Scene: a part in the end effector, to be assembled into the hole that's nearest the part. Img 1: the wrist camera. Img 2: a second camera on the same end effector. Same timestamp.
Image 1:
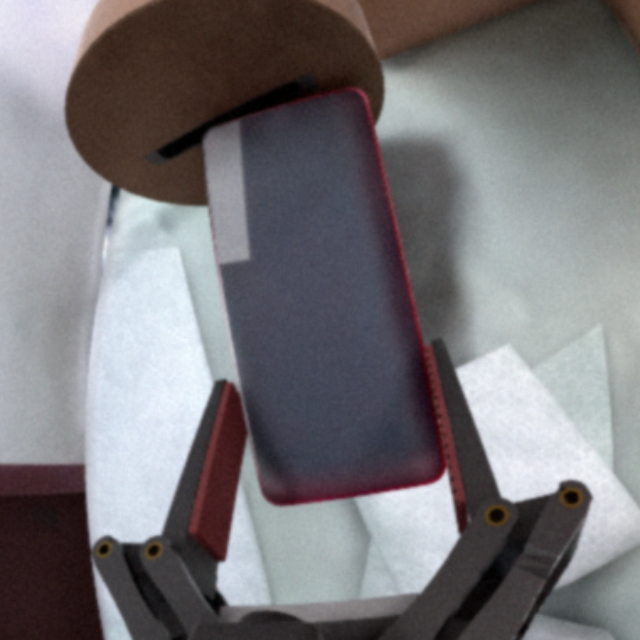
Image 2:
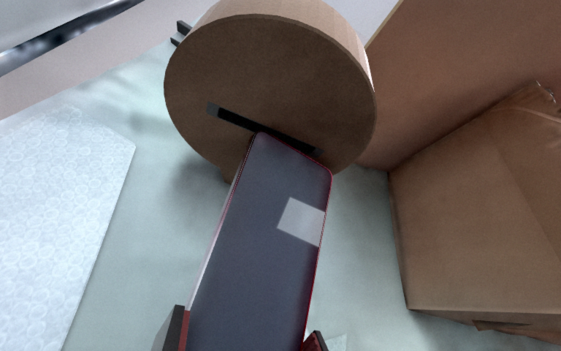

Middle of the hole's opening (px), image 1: (225, 121)
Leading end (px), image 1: (281, 109)
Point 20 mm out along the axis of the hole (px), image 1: (227, 154)
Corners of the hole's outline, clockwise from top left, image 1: (155, 151), (295, 80), (304, 93), (168, 160)
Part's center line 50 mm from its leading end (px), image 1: (298, 210)
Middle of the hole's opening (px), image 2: (268, 132)
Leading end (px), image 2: (296, 152)
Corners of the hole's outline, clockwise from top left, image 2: (219, 106), (316, 147), (309, 154), (216, 116)
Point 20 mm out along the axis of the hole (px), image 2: (264, 153)
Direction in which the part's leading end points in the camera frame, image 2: [0.26, -0.88, 0.40]
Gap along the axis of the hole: 3.8 mm
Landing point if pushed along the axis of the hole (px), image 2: (296, 149)
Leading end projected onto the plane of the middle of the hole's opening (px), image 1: (280, 103)
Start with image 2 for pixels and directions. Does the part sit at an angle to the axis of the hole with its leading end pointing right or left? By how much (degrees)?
Right, 7°
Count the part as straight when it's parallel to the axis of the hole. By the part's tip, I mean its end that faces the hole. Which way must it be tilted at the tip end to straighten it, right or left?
left
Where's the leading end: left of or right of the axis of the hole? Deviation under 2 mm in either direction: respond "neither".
Right
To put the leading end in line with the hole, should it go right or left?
Left
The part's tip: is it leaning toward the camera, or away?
toward
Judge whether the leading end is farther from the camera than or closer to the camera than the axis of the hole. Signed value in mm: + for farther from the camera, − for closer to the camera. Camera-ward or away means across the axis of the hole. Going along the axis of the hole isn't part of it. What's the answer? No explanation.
13.1
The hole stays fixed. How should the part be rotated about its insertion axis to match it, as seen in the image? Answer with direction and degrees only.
counterclockwise 11 degrees
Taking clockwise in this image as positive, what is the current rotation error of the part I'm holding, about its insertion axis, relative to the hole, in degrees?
+11°
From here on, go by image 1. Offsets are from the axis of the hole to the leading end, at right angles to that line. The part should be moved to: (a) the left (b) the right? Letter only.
a
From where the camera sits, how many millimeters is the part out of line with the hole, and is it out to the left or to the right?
25.9 mm, to the right
